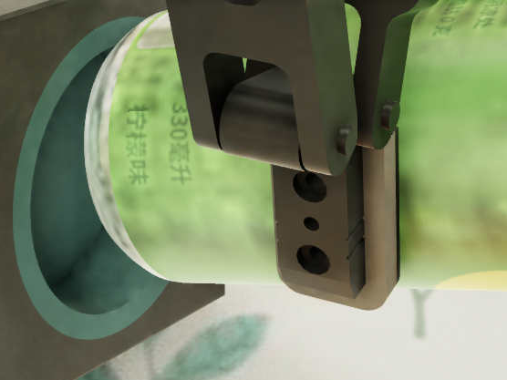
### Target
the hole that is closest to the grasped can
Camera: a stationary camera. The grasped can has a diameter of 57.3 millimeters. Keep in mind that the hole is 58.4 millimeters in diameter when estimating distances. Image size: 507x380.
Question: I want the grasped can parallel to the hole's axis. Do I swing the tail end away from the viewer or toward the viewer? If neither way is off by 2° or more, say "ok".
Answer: ok

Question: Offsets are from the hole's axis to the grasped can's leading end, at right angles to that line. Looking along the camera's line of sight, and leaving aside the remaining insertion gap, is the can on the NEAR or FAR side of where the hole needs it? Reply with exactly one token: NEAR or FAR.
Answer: FAR

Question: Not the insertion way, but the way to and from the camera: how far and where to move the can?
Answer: 3.0 mm closer to the camera

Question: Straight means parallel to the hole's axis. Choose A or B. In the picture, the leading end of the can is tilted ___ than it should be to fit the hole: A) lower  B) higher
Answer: A

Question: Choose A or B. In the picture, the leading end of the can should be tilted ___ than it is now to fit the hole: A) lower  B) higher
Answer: B

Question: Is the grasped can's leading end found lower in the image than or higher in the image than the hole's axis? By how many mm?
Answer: 8.4 mm higher

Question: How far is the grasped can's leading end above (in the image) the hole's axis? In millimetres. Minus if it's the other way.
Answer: 8.4

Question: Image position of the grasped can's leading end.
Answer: (151, 146)

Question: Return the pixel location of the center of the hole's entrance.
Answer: (117, 180)

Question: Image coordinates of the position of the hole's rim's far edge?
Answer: (190, 194)

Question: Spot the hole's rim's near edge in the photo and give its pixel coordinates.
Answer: (35, 163)

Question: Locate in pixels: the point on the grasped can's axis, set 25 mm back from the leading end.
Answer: (251, 144)

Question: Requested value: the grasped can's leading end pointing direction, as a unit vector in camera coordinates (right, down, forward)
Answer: [-0.83, -0.02, 0.56]

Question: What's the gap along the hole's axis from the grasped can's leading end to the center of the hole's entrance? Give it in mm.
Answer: 4.6 mm

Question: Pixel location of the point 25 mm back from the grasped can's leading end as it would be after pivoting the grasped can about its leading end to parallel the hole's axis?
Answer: (250, 167)

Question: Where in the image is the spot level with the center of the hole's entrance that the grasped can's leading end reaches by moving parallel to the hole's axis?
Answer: (133, 143)
